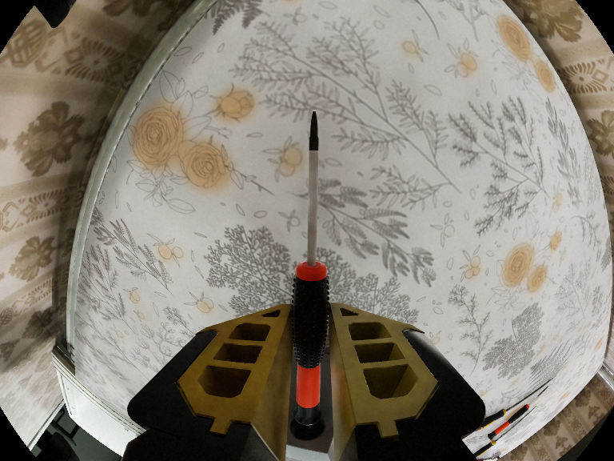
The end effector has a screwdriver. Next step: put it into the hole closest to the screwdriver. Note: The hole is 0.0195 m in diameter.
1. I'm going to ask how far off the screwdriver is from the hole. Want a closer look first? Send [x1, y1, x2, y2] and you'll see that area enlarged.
[250, 351, 360, 461]
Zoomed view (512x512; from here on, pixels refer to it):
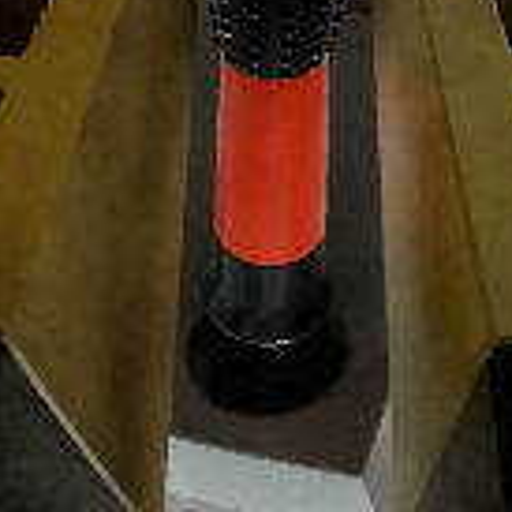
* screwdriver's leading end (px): [267, 295]
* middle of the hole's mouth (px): [266, 347]
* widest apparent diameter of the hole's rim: 165 px
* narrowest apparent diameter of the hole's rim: 131 px
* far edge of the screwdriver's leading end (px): [248, 247]
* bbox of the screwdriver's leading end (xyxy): [201, 245, 333, 349]
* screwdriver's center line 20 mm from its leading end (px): [270, 208]
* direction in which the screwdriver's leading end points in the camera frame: [-0.01, 0.96, 0.28]
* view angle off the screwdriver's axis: 30°
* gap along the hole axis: 2.4 mm
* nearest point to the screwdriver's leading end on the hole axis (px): [263, 339]
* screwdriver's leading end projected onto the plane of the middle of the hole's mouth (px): [270, 304]

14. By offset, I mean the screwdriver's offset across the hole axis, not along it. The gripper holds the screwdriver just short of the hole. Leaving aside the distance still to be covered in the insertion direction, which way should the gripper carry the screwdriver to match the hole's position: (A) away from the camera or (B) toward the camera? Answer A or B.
B

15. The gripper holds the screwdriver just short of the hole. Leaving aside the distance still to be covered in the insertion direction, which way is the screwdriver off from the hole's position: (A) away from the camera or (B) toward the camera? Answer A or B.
A

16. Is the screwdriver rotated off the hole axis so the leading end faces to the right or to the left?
left

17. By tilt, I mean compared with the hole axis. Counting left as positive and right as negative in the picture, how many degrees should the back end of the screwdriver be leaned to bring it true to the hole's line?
10°

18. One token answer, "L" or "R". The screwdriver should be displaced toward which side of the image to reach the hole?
L

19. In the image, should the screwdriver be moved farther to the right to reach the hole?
No
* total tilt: 11°
